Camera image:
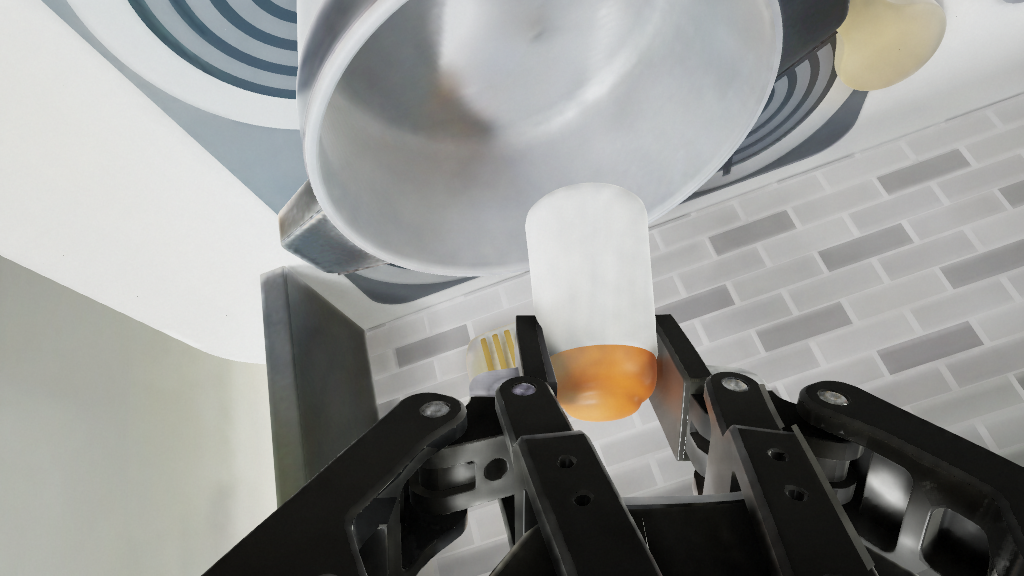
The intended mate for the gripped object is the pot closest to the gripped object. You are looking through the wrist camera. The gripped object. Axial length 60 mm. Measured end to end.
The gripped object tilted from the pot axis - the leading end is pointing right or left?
right
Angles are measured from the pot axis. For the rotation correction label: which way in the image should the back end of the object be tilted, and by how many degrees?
Right, 14°
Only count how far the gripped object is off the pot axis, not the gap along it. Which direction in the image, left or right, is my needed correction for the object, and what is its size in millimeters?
Left, 2.1 mm
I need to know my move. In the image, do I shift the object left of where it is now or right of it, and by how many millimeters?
Left of it, 2.1 mm
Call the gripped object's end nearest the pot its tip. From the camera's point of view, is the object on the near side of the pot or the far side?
The far side.
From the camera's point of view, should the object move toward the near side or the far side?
Toward the near side.
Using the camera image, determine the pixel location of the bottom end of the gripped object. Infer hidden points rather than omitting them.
(584, 213)
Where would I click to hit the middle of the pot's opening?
(552, 150)
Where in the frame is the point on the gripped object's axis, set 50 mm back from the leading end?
(599, 378)
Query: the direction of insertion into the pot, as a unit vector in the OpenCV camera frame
[-0.26, -0.85, 0.46]
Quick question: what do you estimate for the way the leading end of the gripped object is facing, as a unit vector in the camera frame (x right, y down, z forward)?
[-0.03, -0.90, 0.44]
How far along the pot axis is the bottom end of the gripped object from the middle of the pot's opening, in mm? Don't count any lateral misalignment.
7.6 mm
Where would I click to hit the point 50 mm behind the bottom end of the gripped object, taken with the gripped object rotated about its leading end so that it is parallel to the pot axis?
(646, 369)
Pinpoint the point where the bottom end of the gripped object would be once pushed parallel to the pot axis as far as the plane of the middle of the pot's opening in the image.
(576, 192)
